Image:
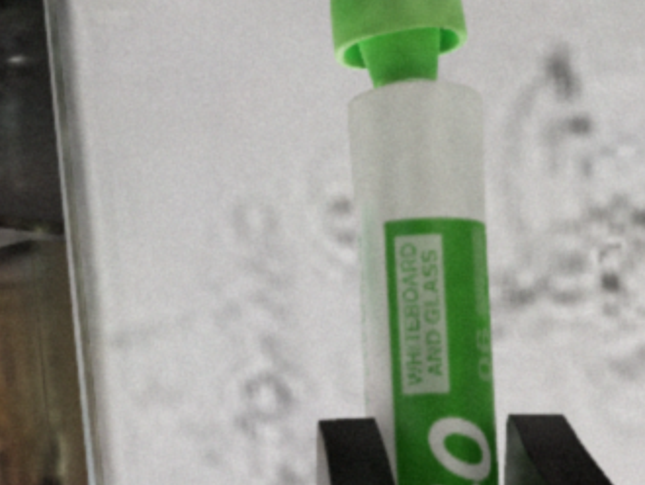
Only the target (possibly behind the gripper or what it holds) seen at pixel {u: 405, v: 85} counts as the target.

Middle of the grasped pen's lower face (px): x=413, y=99
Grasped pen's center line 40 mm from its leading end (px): x=428, y=390
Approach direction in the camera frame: [-0.11, -0.98, 0.14]
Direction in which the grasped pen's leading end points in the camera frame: [-0.02, -0.99, 0.15]
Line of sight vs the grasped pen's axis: 74 degrees
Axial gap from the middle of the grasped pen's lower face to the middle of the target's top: 3 mm
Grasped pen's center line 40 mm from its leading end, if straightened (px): x=454, y=389
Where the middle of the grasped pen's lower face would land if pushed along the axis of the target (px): x=411, y=80

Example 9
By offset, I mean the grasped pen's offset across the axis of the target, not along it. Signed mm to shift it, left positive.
1 mm

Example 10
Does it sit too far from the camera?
No.

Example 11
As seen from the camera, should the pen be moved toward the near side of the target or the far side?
far

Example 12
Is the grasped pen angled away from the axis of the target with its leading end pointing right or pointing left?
Right
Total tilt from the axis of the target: 5 degrees
